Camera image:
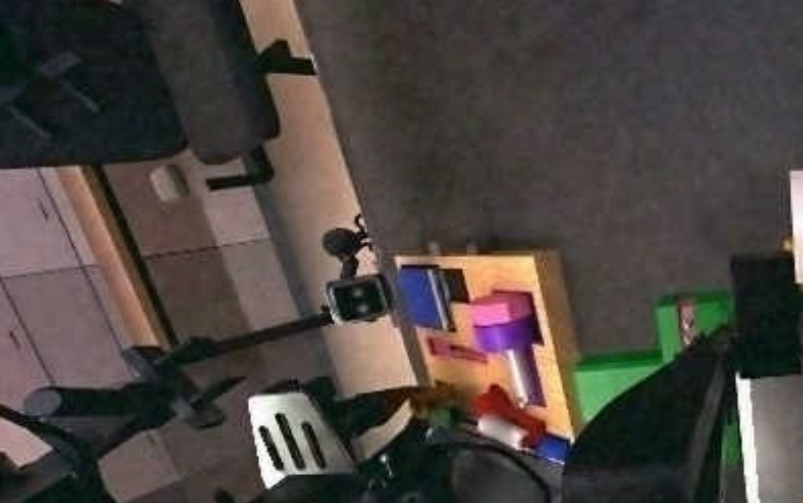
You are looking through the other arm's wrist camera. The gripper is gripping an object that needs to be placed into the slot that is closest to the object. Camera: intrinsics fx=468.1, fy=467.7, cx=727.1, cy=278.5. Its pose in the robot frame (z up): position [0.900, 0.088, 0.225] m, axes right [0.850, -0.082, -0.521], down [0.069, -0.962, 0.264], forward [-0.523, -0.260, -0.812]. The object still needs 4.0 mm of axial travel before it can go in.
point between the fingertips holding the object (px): [420, 403]

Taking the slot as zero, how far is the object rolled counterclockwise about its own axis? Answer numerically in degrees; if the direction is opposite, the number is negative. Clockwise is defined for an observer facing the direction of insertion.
-2

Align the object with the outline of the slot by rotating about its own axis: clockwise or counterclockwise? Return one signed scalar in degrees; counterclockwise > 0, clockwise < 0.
2

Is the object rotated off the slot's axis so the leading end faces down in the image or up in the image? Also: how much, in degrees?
up, 3 deg
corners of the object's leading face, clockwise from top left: [431, 385], [456, 390], [457, 396], [432, 392]

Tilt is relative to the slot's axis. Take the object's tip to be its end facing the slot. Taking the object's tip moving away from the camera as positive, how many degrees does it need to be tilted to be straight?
-8°

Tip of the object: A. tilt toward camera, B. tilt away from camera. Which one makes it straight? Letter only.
A

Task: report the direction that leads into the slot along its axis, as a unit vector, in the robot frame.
[0.00, 0.00, -1.00]
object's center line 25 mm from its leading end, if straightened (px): [417, 403]
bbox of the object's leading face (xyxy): [431, 385, 457, 396]

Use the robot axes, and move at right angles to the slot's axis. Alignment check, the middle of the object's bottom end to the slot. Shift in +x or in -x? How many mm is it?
Hard to tell from this view: somewhere between 13.0 mm -x and 3.0 mm +x. I'd look again from closer, or from another side.

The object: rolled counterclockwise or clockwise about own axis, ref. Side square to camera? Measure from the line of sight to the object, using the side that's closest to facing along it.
clockwise
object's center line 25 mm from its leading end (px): [419, 404]

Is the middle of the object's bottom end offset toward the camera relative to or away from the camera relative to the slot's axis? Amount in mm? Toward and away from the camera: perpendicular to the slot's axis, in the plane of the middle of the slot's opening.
Can't tell exactly from this view: somewhere between 18.0 mm toward and 1.0 mm away. A closer look or another angle would help.
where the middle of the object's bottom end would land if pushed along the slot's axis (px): [448, 389]

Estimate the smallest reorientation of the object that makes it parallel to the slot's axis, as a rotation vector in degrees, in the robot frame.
[0, -9, 0]
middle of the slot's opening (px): [444, 386]
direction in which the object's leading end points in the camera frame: [0.39, -0.27, 0.88]
